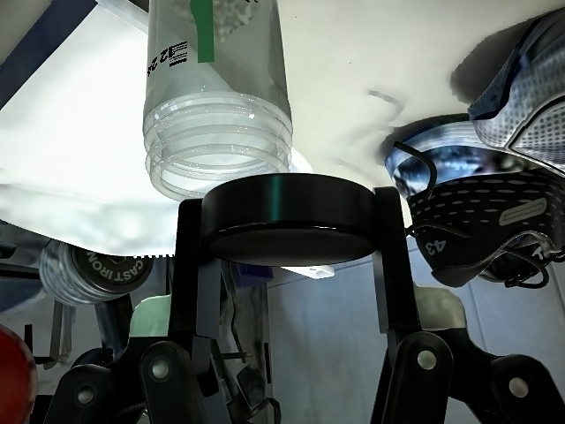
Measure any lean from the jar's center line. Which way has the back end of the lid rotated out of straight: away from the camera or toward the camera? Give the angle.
Away from the camera, 1.7°
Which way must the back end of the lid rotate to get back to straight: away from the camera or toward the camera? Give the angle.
Toward the camera, 1.7°
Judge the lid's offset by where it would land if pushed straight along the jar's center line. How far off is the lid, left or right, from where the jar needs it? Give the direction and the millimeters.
20.0 mm right
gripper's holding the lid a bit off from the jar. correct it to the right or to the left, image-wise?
to the left
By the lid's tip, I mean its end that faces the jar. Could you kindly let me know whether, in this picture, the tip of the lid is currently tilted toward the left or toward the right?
The tip is tilted toward the right.
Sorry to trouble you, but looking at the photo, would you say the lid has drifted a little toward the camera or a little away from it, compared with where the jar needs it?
toward
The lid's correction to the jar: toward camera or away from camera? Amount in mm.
Away from camera, 7.2 mm.
